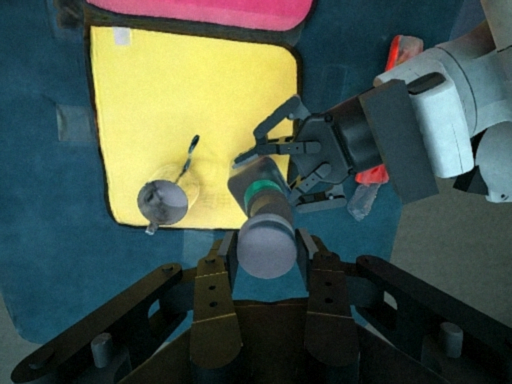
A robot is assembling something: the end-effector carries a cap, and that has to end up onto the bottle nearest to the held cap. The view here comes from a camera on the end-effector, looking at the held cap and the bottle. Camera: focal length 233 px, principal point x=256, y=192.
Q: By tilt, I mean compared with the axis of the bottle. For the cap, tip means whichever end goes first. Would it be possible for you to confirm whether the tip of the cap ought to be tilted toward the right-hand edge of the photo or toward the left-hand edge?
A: It ought to be tilted toward the left-hand edge.
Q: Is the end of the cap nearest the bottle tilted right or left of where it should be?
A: right
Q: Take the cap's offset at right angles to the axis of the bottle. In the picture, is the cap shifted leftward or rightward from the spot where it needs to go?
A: It's shifted leftward.
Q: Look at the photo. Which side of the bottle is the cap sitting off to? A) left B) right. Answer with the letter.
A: A
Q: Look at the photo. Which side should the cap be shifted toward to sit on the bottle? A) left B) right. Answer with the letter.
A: B
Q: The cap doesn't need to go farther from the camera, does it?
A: No, it doesn't.
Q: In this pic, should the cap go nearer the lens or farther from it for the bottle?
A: Nearer
